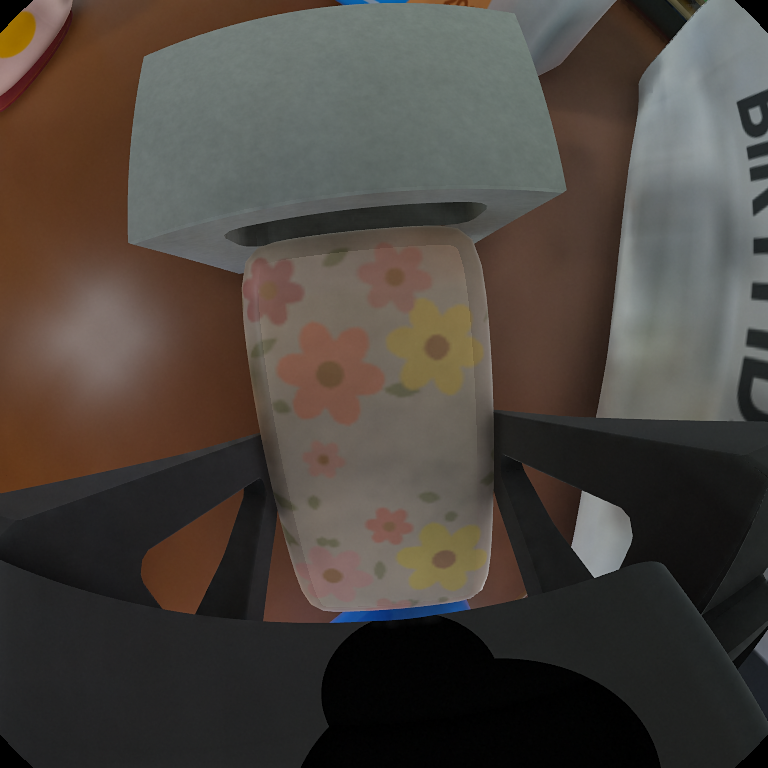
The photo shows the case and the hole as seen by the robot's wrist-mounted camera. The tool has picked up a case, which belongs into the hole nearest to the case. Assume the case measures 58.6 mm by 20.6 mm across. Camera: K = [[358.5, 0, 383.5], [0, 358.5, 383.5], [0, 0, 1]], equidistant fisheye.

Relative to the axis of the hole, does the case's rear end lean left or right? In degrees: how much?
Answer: 1° left
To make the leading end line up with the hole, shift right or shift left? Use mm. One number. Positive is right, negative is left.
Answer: 0.2
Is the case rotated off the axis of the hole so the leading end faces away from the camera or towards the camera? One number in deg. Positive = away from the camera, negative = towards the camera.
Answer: 1
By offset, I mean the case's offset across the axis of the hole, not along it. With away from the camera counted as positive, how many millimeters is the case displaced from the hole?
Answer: 6.0 mm
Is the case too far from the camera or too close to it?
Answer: Too far from the camera, by 6.0 mm.
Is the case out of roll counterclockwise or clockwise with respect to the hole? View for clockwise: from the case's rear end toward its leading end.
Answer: Counterclockwise
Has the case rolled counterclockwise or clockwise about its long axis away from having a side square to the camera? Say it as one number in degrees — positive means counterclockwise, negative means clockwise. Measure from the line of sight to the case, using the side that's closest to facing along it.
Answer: 2
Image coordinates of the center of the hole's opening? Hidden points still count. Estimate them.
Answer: (356, 221)
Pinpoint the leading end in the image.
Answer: (356, 234)
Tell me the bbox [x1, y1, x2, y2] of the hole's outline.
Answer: [215, 201, 495, 249]
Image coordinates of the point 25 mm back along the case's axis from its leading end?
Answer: (366, 333)
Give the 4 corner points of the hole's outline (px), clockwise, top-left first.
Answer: (215, 233), (495, 201), (467, 224), (246, 249)
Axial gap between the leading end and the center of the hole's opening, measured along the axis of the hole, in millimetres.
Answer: 1.6 mm
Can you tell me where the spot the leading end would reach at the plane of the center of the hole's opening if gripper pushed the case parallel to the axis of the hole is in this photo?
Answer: (355, 227)
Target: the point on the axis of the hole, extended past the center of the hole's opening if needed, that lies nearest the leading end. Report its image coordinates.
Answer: (356, 228)
